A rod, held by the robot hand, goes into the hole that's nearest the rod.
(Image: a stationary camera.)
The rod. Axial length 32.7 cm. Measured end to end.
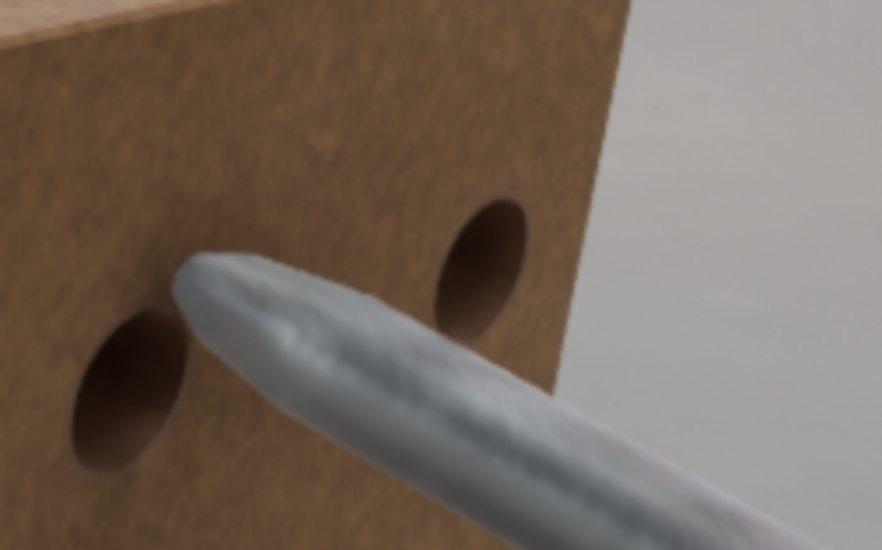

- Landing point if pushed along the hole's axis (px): (170, 269)
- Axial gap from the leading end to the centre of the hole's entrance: 2 mm
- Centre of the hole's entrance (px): (130, 391)

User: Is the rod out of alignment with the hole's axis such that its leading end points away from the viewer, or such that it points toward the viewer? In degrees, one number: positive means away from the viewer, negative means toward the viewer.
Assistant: 1
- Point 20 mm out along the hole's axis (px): (343, 463)

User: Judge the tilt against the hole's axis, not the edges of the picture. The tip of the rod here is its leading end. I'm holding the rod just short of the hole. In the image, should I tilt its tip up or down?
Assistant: Down
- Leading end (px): (192, 276)
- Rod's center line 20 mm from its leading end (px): (388, 387)
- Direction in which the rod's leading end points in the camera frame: [-0.79, -0.46, 0.42]
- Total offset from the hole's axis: 10 mm
